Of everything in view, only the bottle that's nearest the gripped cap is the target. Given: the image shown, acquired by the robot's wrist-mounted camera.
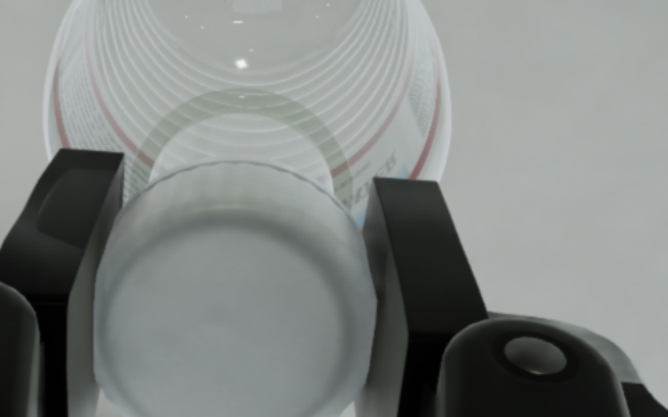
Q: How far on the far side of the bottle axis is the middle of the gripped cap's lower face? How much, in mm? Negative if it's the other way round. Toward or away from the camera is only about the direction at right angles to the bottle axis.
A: -3.1
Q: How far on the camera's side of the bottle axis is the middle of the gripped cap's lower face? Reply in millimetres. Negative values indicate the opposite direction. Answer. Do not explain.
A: 3.1
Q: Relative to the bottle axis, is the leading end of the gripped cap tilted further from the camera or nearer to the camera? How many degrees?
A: 6° further
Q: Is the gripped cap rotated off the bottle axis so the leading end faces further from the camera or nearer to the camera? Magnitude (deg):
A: 6° further
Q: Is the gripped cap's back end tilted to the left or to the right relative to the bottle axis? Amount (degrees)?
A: 0°
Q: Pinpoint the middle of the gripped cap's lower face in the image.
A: [233, 282]
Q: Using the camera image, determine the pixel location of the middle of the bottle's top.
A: [239, 202]
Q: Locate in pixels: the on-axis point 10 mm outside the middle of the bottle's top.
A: [238, 233]
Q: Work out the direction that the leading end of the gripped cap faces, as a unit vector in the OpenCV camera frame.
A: [0.05, -0.36, 0.93]
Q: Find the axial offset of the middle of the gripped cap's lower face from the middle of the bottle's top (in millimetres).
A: 30.0
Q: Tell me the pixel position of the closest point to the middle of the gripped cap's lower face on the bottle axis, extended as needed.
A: [233, 308]
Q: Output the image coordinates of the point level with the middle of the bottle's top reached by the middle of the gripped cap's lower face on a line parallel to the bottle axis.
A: [239, 179]
